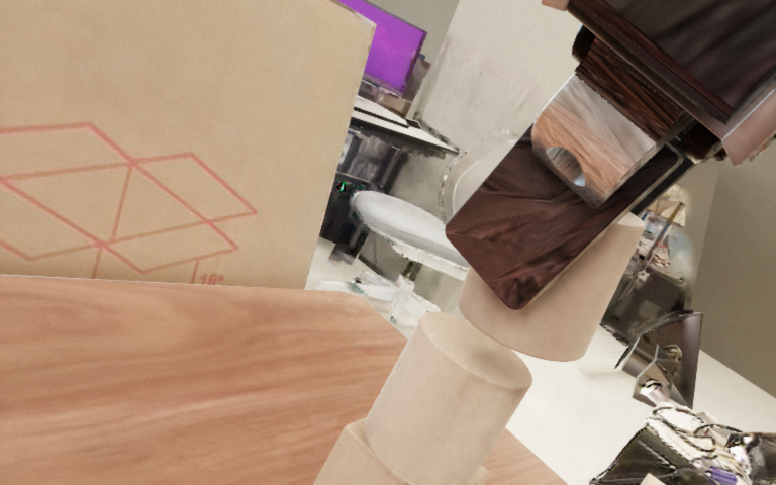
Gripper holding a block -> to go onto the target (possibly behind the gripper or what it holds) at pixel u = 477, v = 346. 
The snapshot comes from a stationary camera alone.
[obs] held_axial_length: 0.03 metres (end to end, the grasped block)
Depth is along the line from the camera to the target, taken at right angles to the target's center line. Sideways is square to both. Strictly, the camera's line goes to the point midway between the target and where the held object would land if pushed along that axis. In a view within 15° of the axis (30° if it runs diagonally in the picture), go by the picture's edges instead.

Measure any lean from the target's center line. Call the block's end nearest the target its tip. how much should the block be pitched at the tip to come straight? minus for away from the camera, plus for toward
+6.8°
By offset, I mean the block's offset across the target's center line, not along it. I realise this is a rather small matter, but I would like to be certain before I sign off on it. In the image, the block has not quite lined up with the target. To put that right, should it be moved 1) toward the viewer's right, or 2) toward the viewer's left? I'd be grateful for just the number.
2
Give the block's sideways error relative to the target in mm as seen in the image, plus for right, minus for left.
+5 mm
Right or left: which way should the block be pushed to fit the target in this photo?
It should be pushed to the left.
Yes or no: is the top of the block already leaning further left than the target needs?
yes
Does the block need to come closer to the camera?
No.
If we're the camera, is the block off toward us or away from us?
toward us
